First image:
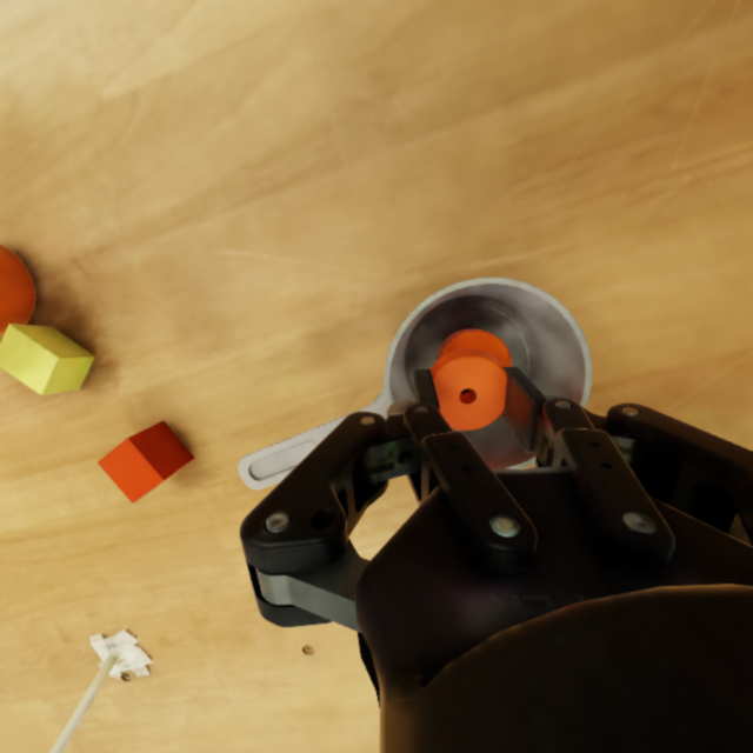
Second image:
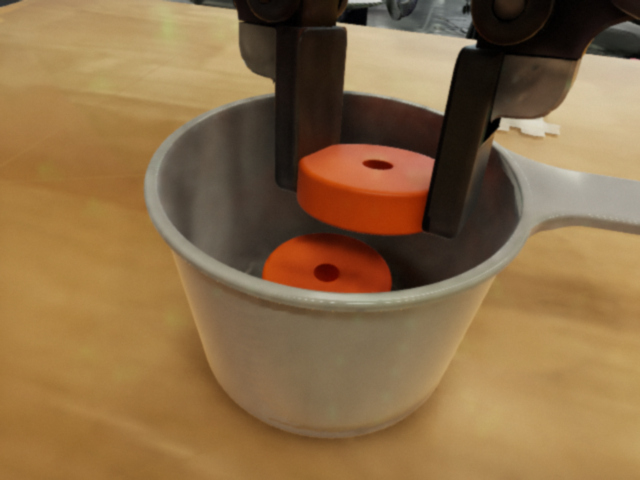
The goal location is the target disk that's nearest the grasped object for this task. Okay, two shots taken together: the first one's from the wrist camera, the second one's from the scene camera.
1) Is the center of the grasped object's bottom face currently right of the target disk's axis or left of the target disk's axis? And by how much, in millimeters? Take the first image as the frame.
8.3 mm left
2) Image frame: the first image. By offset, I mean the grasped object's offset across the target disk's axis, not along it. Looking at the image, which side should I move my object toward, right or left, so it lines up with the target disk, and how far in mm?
Right, 8.3 mm
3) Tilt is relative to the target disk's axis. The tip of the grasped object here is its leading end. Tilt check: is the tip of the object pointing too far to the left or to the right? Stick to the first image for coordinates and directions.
left
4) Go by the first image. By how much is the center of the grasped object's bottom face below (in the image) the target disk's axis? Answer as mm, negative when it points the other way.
4.7
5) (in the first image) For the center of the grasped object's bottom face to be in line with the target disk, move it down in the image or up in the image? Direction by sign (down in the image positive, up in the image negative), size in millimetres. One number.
-4.7
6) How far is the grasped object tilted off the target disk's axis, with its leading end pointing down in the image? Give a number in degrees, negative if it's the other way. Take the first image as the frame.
-12
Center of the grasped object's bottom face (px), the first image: (464, 385)
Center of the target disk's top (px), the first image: (475, 366)
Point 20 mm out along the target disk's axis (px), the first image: (481, 373)
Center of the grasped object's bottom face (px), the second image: (370, 203)
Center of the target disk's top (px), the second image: (327, 272)
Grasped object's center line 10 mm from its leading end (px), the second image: (376, 164)
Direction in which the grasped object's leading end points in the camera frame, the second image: [-0.07, 0.89, 0.46]
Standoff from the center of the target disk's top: 25.0 mm
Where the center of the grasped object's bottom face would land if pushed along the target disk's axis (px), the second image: (360, 274)
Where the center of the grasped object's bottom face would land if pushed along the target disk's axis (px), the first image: (458, 374)
